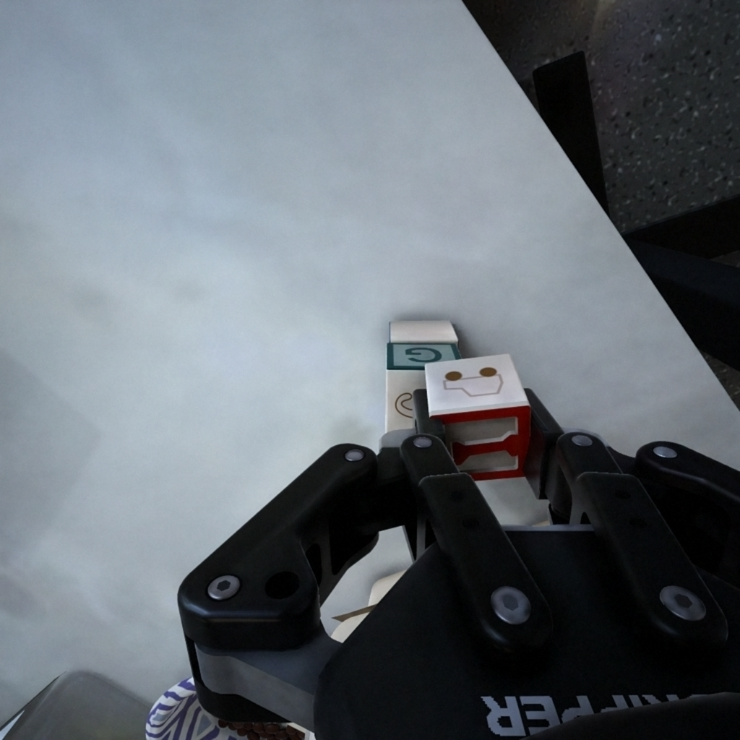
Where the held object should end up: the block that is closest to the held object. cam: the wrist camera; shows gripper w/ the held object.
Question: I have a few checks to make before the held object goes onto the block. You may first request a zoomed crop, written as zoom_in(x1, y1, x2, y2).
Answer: zoom_in(320, 250, 620, 550)
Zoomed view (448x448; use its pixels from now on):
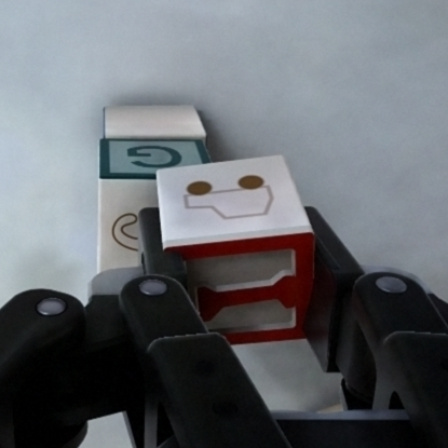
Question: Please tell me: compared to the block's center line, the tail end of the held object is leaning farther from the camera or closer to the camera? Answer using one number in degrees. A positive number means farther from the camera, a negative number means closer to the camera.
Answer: 10.3
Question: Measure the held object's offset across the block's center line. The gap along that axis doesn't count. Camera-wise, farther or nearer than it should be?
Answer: Nearer
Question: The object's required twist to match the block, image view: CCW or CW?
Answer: CW
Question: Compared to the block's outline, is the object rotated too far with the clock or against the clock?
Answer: against
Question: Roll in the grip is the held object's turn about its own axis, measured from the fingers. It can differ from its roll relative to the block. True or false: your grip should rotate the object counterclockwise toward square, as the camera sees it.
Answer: False
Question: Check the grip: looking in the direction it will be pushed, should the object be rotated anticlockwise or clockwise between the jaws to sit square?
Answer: It should be rotated clockwise between the jaws.
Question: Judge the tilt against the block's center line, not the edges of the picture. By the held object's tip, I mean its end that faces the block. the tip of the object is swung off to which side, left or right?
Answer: right
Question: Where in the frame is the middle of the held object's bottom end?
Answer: (222, 211)
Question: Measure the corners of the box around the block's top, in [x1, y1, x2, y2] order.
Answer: [96, 176, 220, 283]
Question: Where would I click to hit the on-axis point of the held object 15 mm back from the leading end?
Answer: (231, 250)
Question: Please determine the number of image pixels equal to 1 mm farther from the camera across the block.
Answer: 3.5
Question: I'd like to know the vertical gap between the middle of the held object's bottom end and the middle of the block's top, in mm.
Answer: 4
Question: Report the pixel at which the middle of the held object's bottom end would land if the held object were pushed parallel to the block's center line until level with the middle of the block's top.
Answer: (220, 205)
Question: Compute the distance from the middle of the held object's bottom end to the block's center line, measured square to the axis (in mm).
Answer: 18
